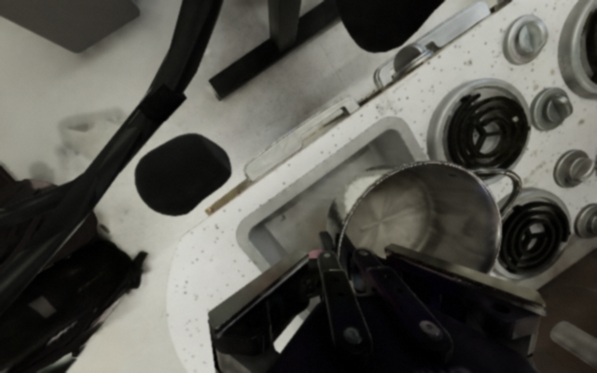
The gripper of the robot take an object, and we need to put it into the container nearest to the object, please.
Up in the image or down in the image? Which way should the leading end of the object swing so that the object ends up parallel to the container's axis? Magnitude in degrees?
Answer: down, 1 degree

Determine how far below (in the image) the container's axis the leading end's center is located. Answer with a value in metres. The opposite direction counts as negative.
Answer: -0.0259
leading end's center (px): [379, 221]
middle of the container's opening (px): [352, 228]
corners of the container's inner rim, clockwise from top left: [242, 234], [394, 124], [451, 223], [316, 321]
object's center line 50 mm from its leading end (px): [412, 242]
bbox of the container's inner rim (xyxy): [242, 124, 451, 321]
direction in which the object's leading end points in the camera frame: [-0.11, -0.17, 0.98]
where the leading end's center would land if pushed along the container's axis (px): [360, 208]
